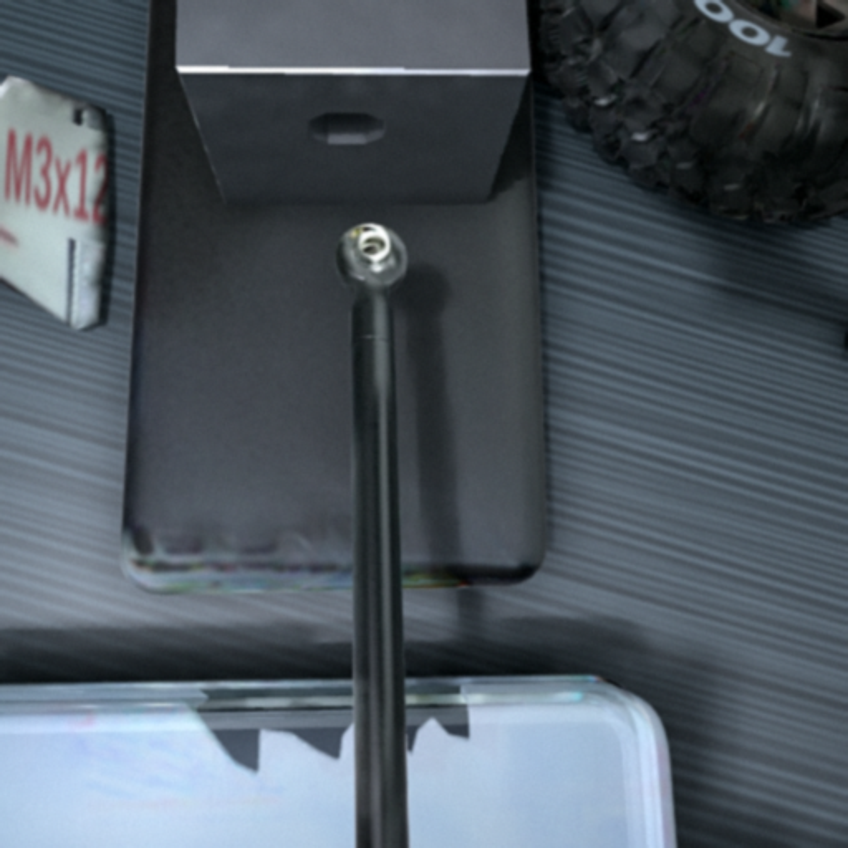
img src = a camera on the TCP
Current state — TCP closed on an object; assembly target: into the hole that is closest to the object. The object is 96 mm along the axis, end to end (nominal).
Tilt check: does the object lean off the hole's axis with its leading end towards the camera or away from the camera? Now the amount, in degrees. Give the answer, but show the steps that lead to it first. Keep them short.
If it were straight, the object would be seen about 66° from end-on
It's seen about 56° from end-on
Its tail end leans 66 - 56 = 10° towards the camera, so its leading end points away from the camera
Final answer: 10° away

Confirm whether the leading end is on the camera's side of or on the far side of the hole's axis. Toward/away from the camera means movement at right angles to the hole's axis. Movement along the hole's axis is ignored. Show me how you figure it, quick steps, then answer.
Leading end at (370, 229), hole at (346, 128)
Gap along the axis ≈ 17.9 mm
Pushed straight in, it lands at (366, 110)
Its miss has a component of 18.7 px towards the camera
Scale that way ≈ 3.74 px/mm
Offset = 18.7 / 3.74 = 5.0 mm
Final answer: camera's side

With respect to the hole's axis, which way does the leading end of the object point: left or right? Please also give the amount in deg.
0°
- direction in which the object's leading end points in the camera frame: [-0.04, -0.93, 0.36]
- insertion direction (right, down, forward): [-0.04, -0.98, 0.18]
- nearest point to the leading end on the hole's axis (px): (349, 244)
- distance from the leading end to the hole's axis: 5.8 mm
